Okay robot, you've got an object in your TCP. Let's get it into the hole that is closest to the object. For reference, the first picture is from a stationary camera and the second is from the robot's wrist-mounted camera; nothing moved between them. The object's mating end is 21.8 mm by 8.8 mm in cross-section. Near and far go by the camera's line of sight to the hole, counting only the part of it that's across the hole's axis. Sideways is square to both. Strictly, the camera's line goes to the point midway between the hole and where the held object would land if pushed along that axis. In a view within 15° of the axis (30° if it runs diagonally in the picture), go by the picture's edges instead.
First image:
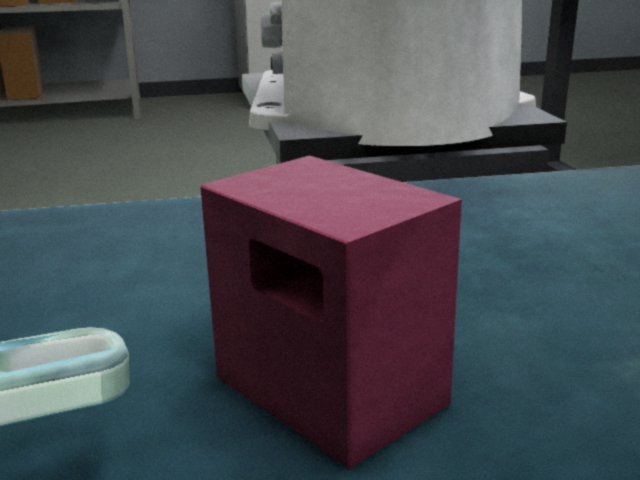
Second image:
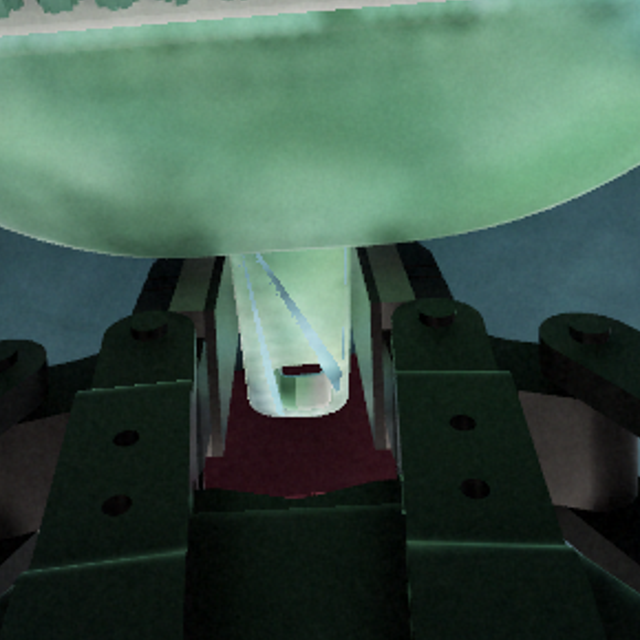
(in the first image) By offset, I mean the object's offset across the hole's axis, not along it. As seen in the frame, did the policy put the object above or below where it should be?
Below

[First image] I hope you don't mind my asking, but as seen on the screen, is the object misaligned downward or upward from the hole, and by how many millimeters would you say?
Downward, 3.0 mm

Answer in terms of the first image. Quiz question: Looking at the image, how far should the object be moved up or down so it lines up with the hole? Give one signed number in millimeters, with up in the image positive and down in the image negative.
+3.0 mm

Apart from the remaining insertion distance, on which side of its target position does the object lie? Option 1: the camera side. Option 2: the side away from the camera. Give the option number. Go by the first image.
2

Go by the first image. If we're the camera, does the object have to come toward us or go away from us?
toward us

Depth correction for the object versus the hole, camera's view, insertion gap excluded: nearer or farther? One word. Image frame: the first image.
nearer

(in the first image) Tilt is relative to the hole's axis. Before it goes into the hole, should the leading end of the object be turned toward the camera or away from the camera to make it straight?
away

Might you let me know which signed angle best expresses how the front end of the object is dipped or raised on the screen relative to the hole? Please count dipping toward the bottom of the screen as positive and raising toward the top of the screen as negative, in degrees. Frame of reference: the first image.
+11.2°

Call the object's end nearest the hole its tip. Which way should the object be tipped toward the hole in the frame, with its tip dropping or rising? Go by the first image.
rising
